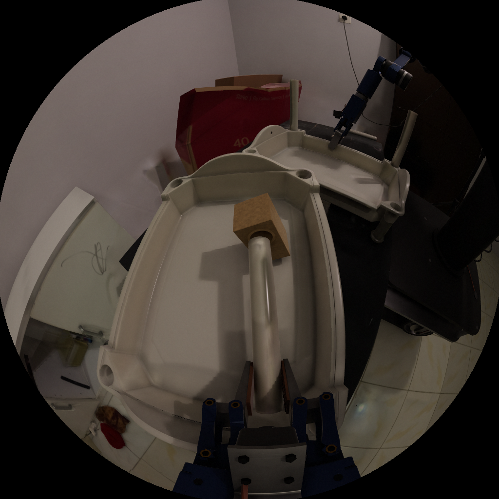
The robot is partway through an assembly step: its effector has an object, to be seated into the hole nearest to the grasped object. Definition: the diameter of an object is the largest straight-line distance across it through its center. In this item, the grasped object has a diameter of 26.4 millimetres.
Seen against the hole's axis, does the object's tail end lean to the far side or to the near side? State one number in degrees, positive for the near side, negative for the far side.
-2
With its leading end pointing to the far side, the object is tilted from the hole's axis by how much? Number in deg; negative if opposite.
-2
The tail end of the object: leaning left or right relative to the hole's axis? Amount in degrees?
1 deg right
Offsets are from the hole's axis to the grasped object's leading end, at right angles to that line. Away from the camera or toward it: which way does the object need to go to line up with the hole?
toward
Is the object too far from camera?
Yes
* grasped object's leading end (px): [259, 242]
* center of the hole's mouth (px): [261, 238]
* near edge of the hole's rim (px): [261, 230]
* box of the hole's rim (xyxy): [250, 230, 272, 244]
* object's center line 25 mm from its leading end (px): [260, 260]
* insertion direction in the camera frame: [-0.02, -0.83, 0.55]
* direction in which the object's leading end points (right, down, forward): [-0.04, -0.85, 0.53]
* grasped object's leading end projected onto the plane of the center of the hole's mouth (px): [259, 241]
